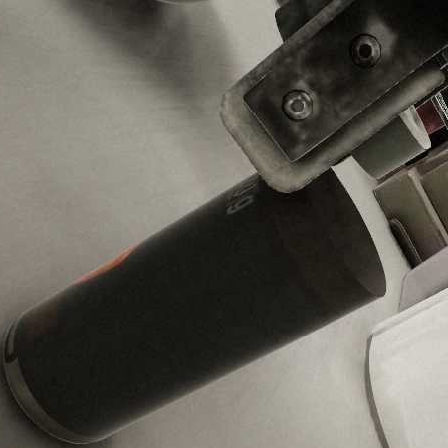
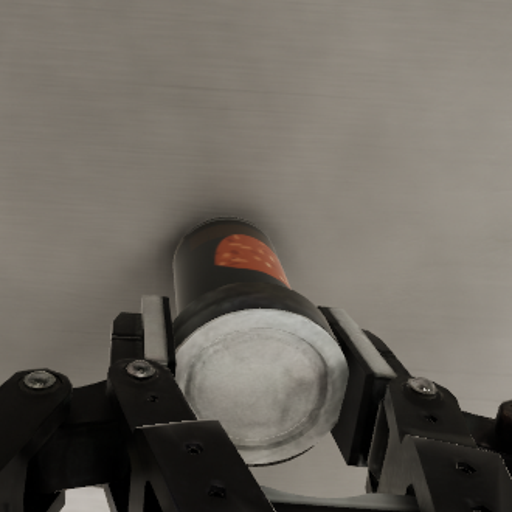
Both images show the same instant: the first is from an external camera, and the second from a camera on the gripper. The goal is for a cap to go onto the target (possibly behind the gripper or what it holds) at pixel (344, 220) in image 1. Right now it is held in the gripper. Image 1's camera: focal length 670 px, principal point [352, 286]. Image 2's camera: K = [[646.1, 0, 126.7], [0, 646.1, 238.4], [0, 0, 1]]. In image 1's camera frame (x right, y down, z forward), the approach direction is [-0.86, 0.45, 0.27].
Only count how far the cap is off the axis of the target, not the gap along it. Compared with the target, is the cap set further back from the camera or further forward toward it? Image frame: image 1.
Further forward
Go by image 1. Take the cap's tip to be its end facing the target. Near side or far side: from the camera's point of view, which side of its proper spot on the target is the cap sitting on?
Near side
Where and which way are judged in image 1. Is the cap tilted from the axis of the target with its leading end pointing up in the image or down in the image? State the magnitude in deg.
down, 1°
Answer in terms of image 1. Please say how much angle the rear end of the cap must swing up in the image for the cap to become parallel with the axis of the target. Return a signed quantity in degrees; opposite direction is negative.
-1
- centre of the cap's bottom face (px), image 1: [331, 96]
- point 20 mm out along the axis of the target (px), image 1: [419, 179]
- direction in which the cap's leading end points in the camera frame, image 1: [-0.84, 0.47, 0.27]
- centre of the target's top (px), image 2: [259, 410]
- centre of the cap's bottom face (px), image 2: [247, 358]
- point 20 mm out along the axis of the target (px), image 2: [272, 464]
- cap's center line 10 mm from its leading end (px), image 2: [254, 383]
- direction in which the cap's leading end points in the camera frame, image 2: [0.02, -0.39, 0.92]
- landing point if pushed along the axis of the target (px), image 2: [240, 328]
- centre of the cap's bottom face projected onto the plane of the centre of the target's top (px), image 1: [280, 127]
